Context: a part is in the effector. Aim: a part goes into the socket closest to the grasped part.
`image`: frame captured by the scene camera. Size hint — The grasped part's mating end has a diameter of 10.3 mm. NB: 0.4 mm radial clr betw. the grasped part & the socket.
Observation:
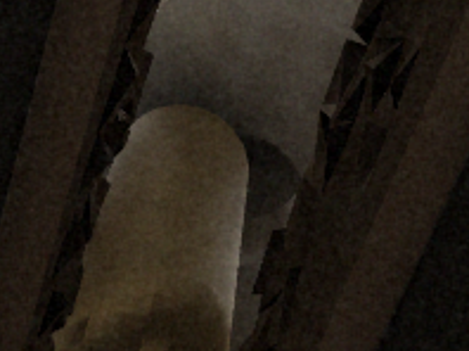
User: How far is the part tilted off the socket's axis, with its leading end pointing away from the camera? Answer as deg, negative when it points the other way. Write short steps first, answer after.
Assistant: If it were straight, the part would be seen about 19° from end-on
It's seen about 18° from end-on
Its rear end leans 19 - 18 = 1° nearer to the camera, so its leading end points further from the camera
=> 1
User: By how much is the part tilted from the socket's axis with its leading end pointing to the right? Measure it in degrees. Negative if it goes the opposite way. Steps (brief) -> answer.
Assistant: Leading end at (182, 166)
30 mm back along its center line: (149, 309)
If it were straight, that would be at (145, 317)
The difference has a component of 2.0 px to the right
At about 16.18 px/mm, that's 2.0 / 16.18 = 0.1 mm
Its rear end leans asin(0.1 / 30) = 0° that way
=> 0
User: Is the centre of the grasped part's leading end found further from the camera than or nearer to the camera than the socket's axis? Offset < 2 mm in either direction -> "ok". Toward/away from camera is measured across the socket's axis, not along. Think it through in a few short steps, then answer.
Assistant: Leading end at (182, 166), socket at (236, 200)
Gap along the axis ≈ 2.5 mm
Pushed straight in, it lands at (184, 157)
Its miss has a component of 32.1 px nearer to the camera
Scale that way ≈ 11.97 px/mm
Offset = 32.1 / 11.97 = 2.7 mm
=> Nearer
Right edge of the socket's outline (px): (304, 214)
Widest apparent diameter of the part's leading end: 134 px
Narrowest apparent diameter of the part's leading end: 126 px
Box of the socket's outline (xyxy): [167, 134, 304, 264]
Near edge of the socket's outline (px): (249, 134)
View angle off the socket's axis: 19°
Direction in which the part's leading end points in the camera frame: [-0.02, -0.39, 0.92]
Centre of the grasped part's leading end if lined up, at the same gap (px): (234, 210)
